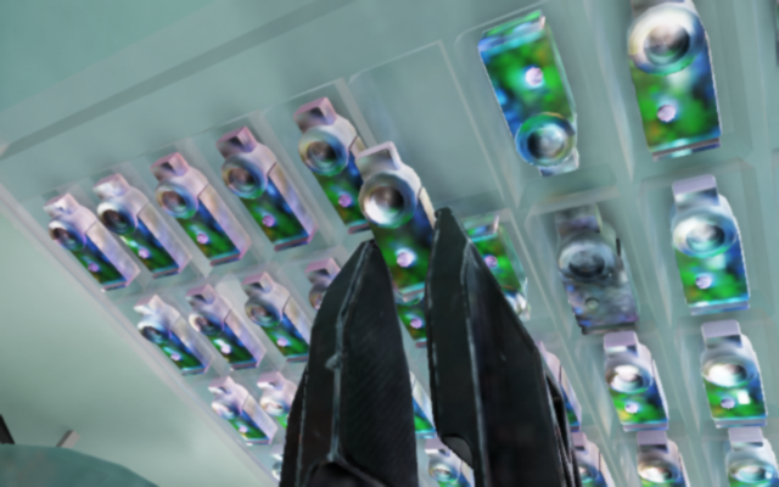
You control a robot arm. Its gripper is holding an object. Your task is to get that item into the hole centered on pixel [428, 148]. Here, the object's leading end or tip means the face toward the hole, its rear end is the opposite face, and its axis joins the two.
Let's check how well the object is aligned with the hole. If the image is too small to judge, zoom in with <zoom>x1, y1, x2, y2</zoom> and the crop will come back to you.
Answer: <zoom>140, 0, 620, 480</zoom>
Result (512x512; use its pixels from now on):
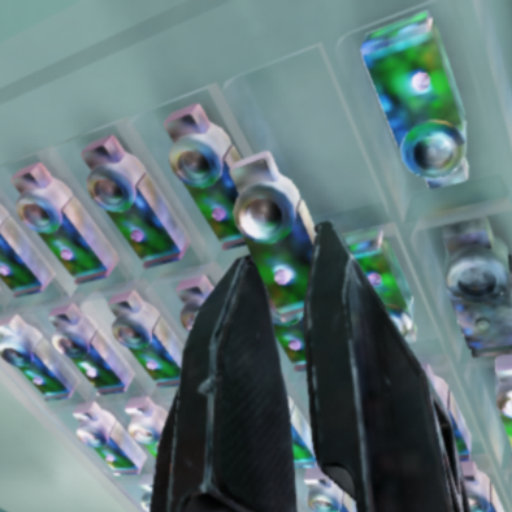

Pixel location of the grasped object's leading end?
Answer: [283, 229]

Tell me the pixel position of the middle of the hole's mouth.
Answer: [308, 158]

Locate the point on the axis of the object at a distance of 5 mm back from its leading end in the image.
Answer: [279, 238]

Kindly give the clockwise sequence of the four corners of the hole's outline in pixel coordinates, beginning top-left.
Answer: [217, 84], [318, 45], [392, 226], [300, 246]

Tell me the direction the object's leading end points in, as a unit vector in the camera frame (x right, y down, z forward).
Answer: [0.17, -0.42, 0.89]

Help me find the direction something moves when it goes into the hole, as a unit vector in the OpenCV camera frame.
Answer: [0.25, -0.62, 0.74]

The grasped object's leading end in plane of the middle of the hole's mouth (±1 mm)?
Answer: no

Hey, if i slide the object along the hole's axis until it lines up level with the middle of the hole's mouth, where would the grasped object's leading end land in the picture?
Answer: [293, 204]

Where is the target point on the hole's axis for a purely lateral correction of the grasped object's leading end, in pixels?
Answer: [299, 181]

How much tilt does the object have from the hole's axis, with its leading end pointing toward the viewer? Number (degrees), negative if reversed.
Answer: -15

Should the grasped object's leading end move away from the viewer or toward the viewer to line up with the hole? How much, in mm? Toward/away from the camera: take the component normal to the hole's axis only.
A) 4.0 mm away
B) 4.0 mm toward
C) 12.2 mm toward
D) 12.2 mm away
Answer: C

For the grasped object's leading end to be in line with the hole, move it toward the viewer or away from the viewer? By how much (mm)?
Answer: toward, 12.2 mm
